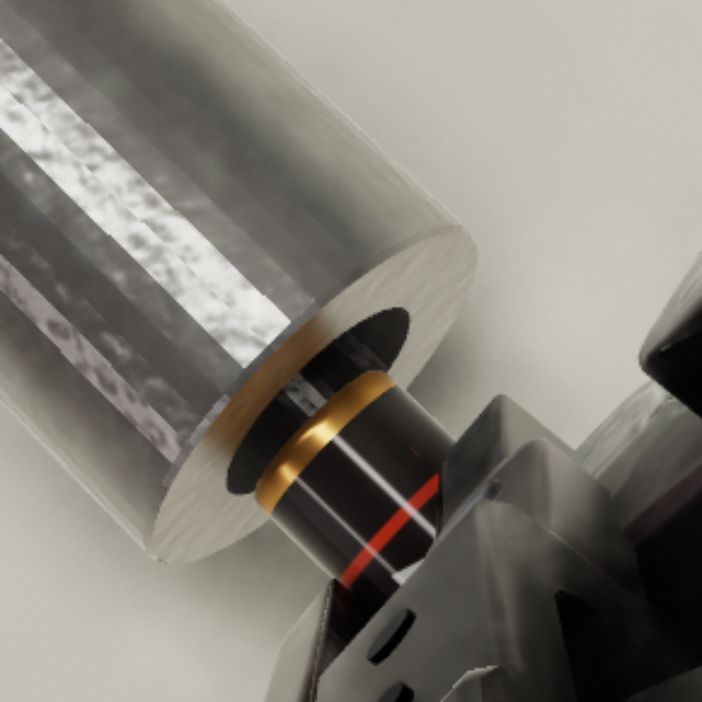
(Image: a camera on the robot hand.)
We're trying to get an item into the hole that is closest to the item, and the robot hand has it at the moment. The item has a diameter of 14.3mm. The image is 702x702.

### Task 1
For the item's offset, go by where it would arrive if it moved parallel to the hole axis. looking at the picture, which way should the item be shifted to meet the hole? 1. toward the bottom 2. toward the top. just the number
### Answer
2

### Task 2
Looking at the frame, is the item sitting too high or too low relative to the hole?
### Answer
Too low

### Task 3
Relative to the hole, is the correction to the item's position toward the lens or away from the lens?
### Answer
Away from the lens

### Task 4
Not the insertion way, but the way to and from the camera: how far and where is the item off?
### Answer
2.0 mm too close to the camera

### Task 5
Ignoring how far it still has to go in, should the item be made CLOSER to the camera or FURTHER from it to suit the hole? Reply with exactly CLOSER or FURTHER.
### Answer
FURTHER

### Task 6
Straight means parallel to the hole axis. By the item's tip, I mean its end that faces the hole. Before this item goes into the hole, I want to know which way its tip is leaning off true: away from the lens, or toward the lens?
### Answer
Toward the lens

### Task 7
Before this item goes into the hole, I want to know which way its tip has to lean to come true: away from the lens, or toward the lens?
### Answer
Away from the lens

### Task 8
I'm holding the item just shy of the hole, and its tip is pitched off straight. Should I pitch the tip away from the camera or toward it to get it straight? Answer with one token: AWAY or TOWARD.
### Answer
AWAY
